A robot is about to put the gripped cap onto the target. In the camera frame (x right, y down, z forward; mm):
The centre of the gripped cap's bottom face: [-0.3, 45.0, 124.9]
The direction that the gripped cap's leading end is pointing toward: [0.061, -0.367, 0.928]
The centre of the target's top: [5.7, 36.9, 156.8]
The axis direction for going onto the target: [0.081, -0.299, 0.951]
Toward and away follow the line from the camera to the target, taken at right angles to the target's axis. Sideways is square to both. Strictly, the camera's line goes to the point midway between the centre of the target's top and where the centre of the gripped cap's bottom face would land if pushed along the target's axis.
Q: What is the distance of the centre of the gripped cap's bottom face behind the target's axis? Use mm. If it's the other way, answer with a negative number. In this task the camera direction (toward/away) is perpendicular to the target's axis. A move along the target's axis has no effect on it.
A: -1.5

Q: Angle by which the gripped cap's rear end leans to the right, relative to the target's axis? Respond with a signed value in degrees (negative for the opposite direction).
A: 1

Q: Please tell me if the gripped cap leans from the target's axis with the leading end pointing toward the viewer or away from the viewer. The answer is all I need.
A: toward

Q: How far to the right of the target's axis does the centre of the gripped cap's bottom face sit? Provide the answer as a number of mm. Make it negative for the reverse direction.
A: -3.4
